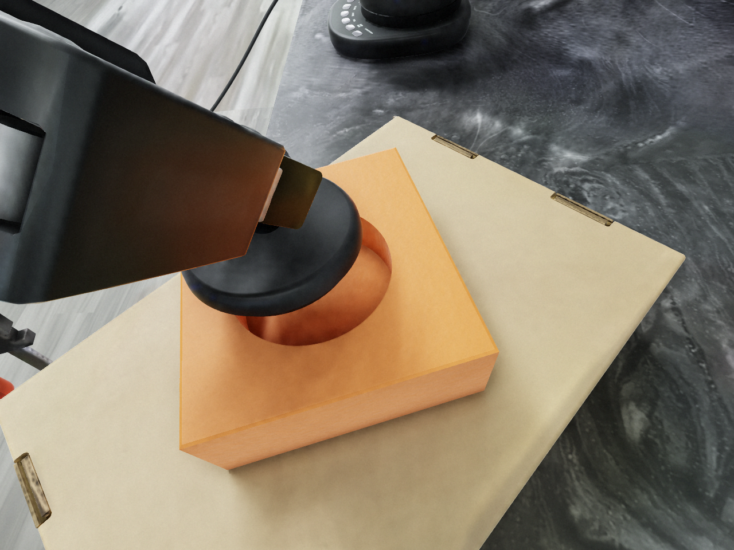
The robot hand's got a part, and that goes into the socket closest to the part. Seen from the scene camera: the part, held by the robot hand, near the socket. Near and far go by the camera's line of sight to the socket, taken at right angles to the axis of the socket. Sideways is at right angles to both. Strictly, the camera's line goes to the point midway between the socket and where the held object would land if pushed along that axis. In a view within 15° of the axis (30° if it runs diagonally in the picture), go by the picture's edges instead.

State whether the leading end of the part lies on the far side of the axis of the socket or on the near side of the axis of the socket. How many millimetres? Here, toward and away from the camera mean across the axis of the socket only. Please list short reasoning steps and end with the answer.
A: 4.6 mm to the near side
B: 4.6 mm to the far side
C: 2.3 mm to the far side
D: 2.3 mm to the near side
Leading end at [277, 250], socket at [308, 269]
Gap along the axis ≈ 14.6 mm
Pushed straight in, it lands at [286, 270]
Its miss has a component of 7.8 px to the far side
Scale that way ≈ 1.69 px/mm
Offset = 7.8 / 1.69 = 4.6 mm
So: B

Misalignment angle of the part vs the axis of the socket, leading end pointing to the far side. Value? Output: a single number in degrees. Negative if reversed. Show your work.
Leading end at [277, 250]
10 mm back along its center line: [271, 234]
If it were straight, that would be at [270, 235]
The difference has a component of 0.8 px to the far side
At about 1.75 px/mm, that's 0.8 / 1.75 = 0.5 mm
Its rear end leans asin(0.5 / 10) = 3° that way, so its leading end points to the near side
So: -3
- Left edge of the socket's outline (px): [229, 302]
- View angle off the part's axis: 45°
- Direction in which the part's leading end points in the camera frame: [0.09, 0.61, 0.78]
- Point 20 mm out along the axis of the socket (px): [298, 241]
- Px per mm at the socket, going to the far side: 1.7
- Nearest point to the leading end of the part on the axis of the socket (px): [301, 249]
